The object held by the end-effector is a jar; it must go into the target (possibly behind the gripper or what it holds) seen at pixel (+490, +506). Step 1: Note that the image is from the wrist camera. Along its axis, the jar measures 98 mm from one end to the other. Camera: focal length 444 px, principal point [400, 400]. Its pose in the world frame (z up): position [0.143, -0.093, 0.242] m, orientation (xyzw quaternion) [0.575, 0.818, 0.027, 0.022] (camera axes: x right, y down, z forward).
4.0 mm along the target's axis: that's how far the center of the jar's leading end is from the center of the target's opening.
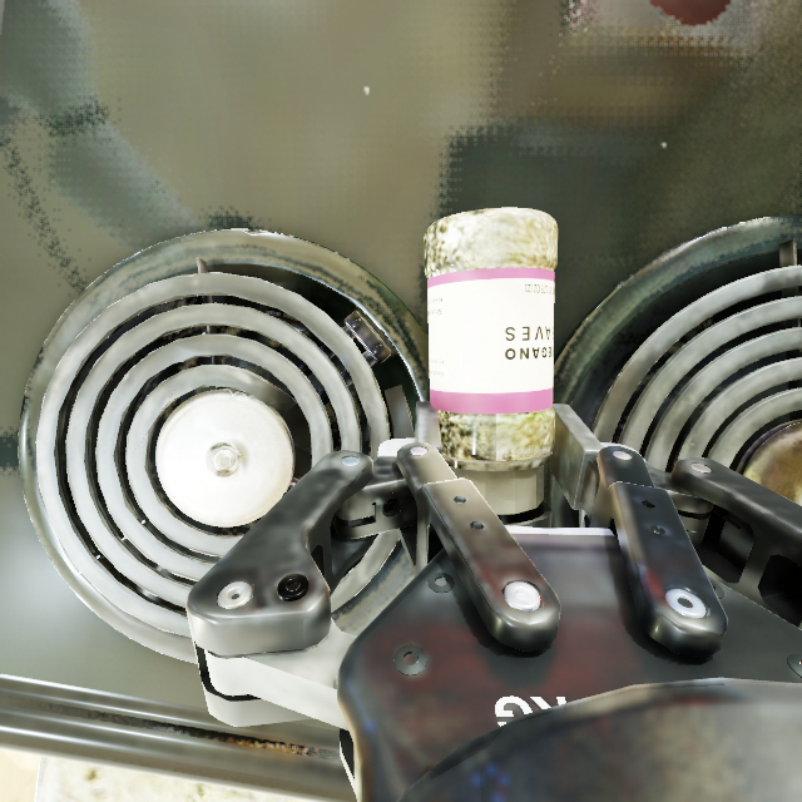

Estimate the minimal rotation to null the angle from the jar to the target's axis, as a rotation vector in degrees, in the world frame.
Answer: [1, -3, 0]
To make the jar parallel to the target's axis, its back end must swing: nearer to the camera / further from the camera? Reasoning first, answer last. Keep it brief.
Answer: If it were straight, the jar would be seen about 74° from end-on
It's seen about 71° from end-on
Its back end leans 74 - 71 = 3° nearer to the camera, so its leading end points further from the camera
So: Further
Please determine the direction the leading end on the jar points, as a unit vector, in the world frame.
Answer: [0.93, 0.37, -0.06]
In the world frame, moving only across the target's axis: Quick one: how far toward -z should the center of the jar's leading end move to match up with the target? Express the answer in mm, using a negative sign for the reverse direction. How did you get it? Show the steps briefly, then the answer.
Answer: Move to the right ≈ -0.2 mm, along [-0.37, 0.91, 0.19]
Move further from the camera ≈ 0.1 mm, along [-0.07, 0.17, -0.98]
z: -0.2 × 0.19 + 0.1 × -0.98 = -0.1 mm
So: +0.1
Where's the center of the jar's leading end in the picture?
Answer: [490, 495]
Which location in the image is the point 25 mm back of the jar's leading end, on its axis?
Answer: [490, 430]
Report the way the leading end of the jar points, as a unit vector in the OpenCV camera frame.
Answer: [0.03, 0.99, 0.13]
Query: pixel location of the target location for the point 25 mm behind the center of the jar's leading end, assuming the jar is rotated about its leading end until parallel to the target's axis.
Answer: [489, 430]
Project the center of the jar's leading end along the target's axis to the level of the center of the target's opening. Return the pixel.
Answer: [490, 506]
